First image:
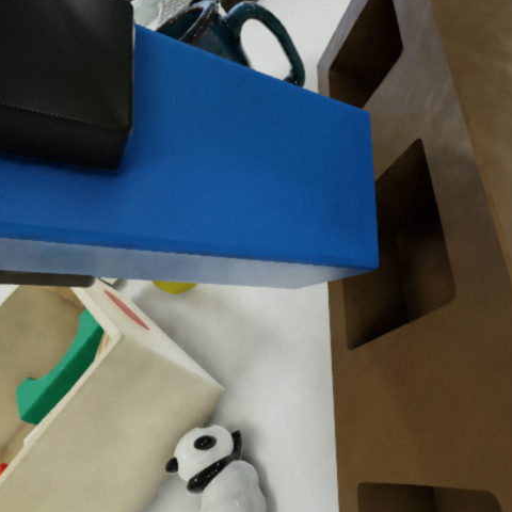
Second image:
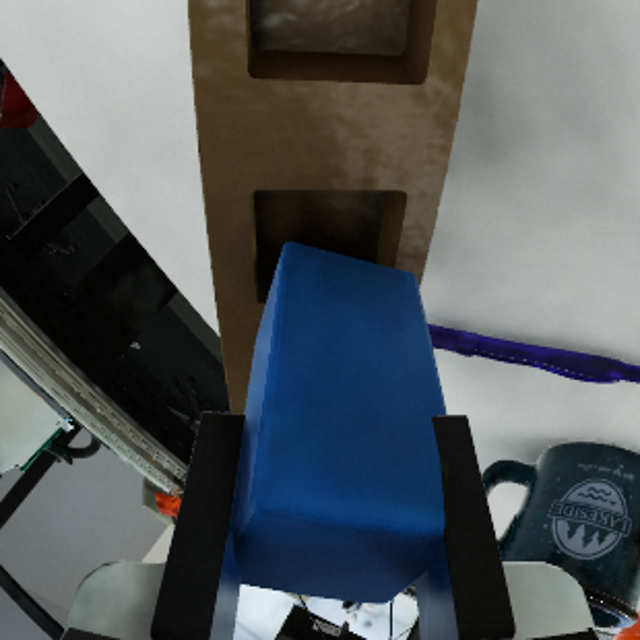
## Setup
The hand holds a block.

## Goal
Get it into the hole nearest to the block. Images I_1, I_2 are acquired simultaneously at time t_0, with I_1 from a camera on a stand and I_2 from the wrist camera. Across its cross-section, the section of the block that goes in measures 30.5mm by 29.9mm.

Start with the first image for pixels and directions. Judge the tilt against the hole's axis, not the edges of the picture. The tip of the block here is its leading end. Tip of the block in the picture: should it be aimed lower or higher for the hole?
lower
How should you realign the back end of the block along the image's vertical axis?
Tilt it up
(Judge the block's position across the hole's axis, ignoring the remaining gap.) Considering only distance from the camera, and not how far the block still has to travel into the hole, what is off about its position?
It is too far from the camera
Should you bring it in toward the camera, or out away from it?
In toward the camera
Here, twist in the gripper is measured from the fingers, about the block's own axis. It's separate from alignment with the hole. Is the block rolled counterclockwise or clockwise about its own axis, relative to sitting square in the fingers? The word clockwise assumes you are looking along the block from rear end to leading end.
clockwise
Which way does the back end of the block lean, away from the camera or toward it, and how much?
Toward the camera, 9 degrees.
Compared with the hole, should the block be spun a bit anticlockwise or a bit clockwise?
anticlockwise
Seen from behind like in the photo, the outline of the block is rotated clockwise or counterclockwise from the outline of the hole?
clockwise
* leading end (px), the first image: (328, 208)
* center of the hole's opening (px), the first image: (382, 249)
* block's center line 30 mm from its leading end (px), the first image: (176, 179)
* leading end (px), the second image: (332, 310)
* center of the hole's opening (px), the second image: (326, 252)
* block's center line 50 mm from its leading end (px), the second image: (334, 510)
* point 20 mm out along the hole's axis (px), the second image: (335, 315)
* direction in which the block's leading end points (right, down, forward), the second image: [0.04, -0.52, 0.85]
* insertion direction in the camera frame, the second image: [-0.06, -0.63, 0.77]
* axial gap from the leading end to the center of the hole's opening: 11.6 mm
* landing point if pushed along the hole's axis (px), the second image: (327, 275)
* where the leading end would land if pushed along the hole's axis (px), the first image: (376, 220)
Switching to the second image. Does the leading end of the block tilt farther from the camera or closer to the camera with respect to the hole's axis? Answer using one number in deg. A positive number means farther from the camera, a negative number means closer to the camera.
8
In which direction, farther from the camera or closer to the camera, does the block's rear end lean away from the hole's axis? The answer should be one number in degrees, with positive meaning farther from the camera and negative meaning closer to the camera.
-8
